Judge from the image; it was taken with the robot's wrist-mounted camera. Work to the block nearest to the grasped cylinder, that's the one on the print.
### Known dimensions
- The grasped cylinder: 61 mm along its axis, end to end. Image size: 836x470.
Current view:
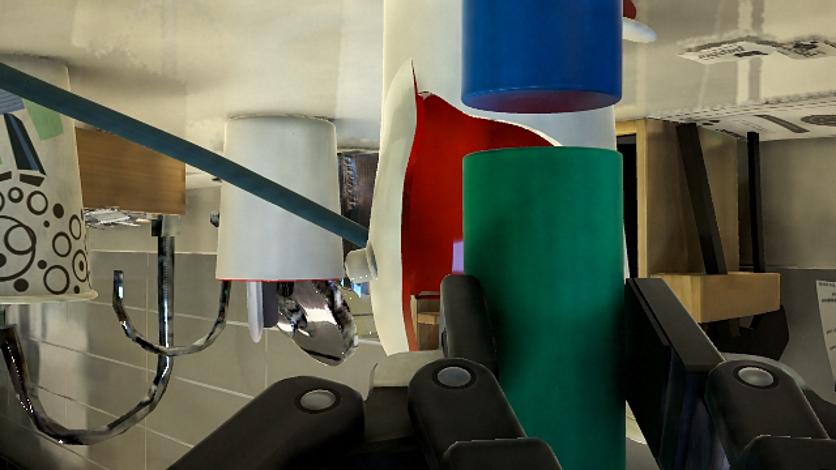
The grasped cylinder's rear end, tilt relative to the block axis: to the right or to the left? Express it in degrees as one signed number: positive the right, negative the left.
+1
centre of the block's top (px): (540, 102)
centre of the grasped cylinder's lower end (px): (541, 154)
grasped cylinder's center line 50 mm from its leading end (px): (544, 422)
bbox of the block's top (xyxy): [460, 88, 622, 114]
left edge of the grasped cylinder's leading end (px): (462, 156)
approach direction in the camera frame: [0.01, -1.00, 0.01]
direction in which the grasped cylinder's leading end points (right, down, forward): [-0.01, -1.00, 0.02]
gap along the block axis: 9.5 mm
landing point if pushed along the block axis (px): (541, 104)
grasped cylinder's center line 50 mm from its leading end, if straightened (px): (540, 422)
